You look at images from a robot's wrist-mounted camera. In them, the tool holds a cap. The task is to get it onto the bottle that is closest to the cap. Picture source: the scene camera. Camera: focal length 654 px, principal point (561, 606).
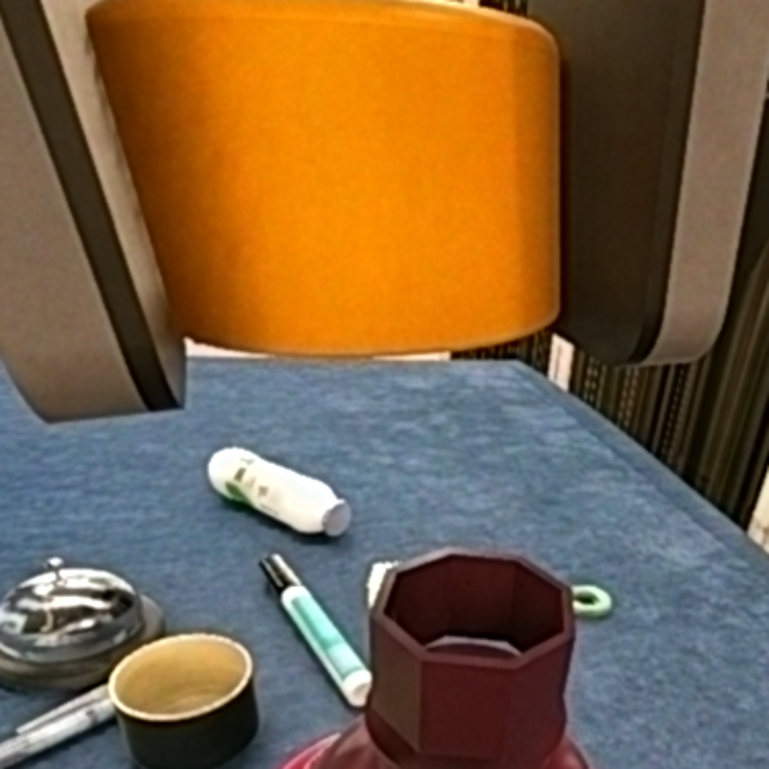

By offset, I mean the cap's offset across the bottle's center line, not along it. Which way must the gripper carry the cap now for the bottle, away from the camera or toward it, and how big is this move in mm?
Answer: Away from the camera, 4 mm.
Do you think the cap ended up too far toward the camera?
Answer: Yes
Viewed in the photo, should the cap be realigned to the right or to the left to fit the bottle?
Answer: Right
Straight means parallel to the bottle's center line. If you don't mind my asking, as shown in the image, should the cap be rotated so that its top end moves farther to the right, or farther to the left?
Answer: Its top end should move 7° farther to the right.
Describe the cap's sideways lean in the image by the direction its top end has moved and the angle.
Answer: Left, 7°
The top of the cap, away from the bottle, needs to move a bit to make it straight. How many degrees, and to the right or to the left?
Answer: 7° to the right
